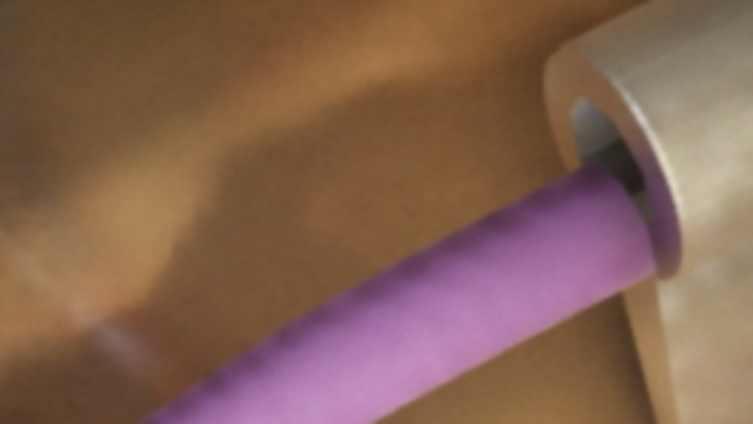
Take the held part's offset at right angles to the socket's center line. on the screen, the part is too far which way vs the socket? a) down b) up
a
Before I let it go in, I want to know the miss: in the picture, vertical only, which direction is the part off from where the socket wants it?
Down
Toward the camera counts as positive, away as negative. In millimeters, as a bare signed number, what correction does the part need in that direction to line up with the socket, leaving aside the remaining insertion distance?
2
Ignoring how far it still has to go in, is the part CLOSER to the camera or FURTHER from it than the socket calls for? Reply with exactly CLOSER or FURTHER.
FURTHER
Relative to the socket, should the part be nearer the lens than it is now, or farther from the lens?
Nearer
